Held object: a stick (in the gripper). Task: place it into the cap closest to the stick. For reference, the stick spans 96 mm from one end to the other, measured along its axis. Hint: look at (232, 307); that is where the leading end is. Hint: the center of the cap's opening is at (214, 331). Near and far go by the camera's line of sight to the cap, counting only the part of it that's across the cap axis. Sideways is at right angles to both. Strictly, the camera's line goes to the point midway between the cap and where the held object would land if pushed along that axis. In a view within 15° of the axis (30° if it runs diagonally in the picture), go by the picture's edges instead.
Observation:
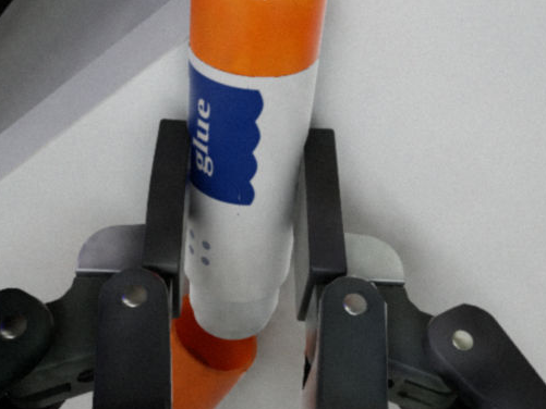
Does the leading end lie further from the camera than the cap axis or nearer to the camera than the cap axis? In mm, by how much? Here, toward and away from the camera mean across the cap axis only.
nearer, 0.1 mm
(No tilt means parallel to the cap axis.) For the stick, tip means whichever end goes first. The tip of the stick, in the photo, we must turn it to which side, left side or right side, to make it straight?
left
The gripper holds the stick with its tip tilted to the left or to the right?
The tip is tilted to the right.
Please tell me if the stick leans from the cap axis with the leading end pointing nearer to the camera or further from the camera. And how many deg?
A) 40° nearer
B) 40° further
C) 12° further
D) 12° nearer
C
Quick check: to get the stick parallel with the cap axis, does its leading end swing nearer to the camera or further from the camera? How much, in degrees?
nearer, 12°
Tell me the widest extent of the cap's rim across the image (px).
88 px
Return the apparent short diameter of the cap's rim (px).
64 px
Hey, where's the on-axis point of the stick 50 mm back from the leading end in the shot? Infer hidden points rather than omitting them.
(245, 158)
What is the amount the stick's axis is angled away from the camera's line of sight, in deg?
41°
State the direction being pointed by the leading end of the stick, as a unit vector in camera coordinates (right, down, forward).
[-0.10, 0.84, 0.53]
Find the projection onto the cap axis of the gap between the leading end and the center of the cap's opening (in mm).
10.7 mm
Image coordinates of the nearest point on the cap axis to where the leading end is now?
(232, 307)
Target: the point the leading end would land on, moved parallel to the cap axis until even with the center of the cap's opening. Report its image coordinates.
(214, 331)
